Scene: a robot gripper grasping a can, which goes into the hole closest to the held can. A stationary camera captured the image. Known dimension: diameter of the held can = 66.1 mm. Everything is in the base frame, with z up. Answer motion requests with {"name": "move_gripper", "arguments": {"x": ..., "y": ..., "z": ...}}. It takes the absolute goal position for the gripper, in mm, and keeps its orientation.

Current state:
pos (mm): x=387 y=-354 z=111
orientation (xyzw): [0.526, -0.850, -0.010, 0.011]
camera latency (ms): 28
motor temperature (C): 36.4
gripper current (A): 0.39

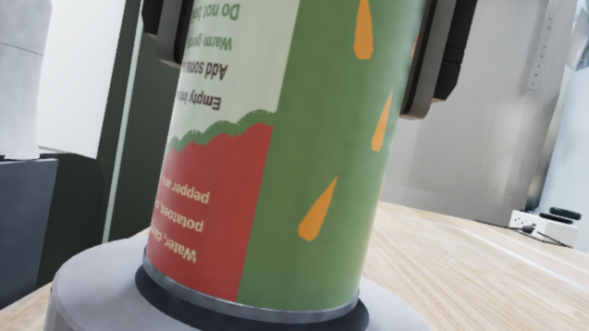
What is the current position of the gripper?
x=387 y=-354 z=111
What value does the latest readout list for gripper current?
0.39 A
